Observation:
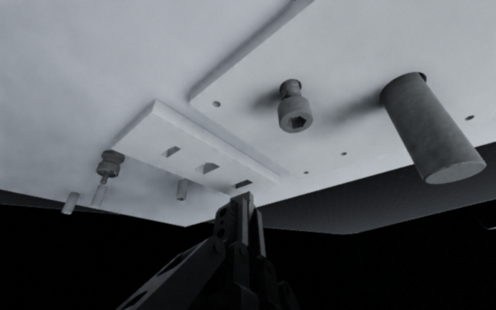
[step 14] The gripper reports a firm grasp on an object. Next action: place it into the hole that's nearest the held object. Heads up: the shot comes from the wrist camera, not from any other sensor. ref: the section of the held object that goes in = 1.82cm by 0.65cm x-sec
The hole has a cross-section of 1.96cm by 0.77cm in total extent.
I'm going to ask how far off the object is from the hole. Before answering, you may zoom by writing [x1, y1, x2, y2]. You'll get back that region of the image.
[180, 120, 280, 220]
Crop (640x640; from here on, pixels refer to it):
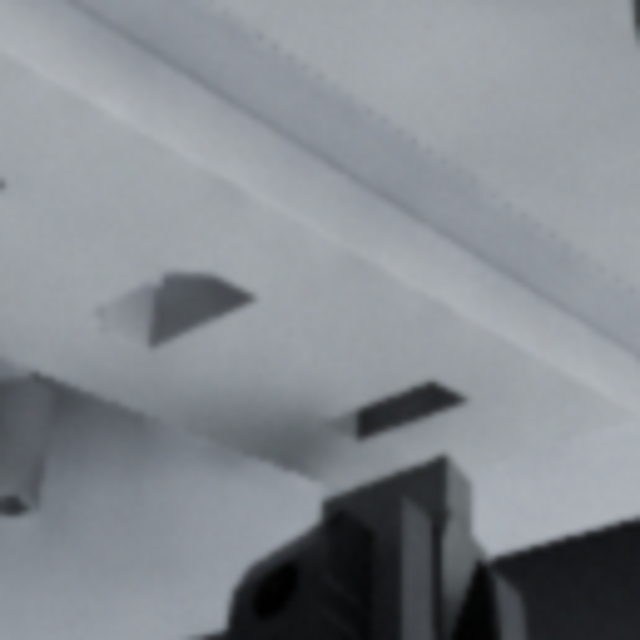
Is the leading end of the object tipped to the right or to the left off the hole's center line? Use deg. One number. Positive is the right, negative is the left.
+2.9
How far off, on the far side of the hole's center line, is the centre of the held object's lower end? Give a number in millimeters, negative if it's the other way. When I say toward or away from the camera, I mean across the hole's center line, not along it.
+2
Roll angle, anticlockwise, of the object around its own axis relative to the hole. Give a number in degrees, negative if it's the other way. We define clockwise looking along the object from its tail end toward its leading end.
-10.4
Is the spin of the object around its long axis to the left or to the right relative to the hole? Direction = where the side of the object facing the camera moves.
Right
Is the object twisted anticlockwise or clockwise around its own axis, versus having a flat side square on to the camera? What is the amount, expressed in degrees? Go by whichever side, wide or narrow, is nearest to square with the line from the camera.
32.9 degrees anticlockwise
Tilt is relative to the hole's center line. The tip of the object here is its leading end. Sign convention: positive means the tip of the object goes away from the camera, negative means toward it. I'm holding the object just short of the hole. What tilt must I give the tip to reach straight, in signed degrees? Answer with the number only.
-21.1
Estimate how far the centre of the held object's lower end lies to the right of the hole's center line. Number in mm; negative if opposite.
+1
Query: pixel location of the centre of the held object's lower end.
(396, 493)
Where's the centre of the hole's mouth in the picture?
(392, 413)
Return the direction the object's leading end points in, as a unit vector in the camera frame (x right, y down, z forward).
[0.02, -0.59, 0.81]
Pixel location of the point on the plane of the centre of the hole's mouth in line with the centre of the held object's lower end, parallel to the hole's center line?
(396, 418)
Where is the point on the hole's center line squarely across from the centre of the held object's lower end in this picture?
(392, 488)
